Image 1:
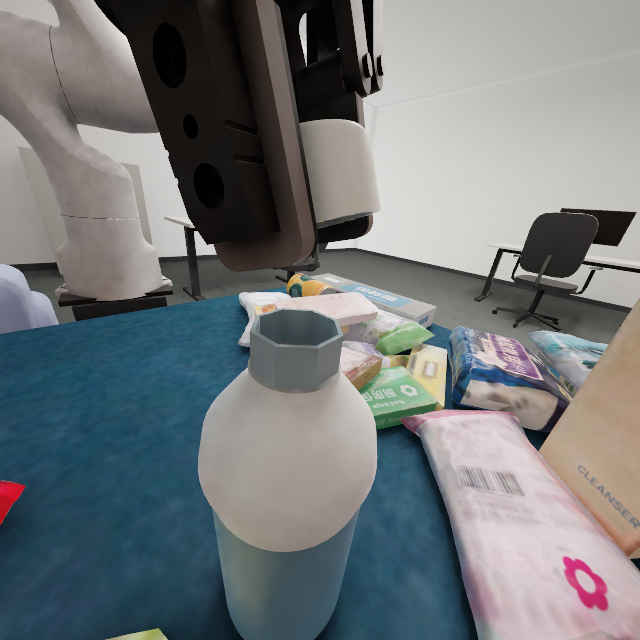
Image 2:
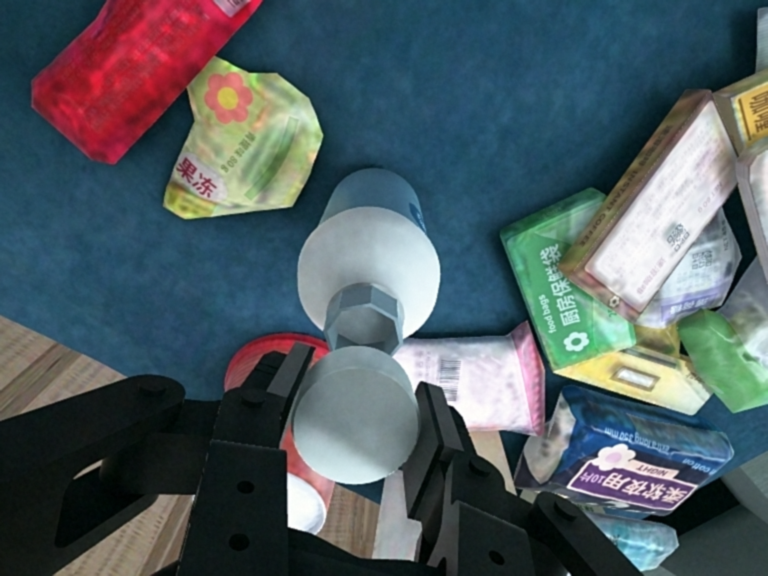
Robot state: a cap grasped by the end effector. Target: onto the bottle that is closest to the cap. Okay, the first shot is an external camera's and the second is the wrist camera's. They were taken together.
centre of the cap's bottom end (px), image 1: (313, 227)
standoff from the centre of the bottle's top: 30.2 mm
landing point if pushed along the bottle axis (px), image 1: (306, 327)
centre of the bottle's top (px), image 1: (297, 325)
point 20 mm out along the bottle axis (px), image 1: (301, 263)
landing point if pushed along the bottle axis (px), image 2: (362, 343)
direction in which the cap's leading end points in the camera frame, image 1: [0.22, 0.93, 0.30]
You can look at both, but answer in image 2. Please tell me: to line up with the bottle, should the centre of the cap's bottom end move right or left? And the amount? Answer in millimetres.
right, 0.3 mm
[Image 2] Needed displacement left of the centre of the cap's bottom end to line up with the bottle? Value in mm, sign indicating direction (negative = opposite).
-0.3
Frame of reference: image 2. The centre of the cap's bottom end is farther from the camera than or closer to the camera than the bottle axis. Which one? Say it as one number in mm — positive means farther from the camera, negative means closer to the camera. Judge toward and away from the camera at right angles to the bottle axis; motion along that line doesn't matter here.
2.9
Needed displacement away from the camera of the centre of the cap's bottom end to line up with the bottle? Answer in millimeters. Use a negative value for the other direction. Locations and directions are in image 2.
-2.9
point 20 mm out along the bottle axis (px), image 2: (360, 372)
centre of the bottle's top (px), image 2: (363, 337)
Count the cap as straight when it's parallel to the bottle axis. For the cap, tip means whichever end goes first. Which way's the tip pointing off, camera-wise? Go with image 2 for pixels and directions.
Away from the camera.
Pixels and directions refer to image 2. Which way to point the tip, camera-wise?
Toward the camera.
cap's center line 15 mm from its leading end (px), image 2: (356, 424)
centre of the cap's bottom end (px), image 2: (356, 400)
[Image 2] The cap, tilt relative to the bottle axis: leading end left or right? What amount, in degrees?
left, 1.7 degrees
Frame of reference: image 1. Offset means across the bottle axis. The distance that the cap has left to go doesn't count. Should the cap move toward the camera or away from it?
away
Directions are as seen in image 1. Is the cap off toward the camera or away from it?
toward
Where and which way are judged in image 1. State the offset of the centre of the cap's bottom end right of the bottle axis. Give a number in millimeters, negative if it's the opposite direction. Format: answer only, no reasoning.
2.7
